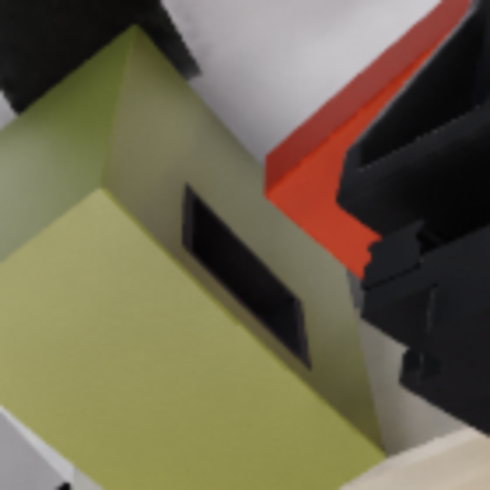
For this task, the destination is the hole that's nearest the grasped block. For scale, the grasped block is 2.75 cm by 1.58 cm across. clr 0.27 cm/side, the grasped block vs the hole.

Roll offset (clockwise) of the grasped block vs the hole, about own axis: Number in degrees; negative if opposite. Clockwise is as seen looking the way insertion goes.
+2.0
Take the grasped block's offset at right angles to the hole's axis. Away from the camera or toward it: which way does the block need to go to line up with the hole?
away
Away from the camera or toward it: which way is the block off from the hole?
toward
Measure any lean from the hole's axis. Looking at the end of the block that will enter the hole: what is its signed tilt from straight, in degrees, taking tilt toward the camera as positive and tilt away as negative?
-5.0°
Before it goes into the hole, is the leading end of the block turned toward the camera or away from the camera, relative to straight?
away
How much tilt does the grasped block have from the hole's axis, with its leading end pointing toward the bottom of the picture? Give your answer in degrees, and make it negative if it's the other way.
+5.0
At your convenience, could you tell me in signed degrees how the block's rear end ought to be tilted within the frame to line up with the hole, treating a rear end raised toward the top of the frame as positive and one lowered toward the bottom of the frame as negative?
-5.0°
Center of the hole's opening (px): (246, 276)
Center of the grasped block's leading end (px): (312, 219)
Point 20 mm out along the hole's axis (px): (324, 222)
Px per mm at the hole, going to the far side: 1.6
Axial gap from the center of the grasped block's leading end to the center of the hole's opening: 19 mm
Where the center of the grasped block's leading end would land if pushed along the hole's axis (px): (237, 273)
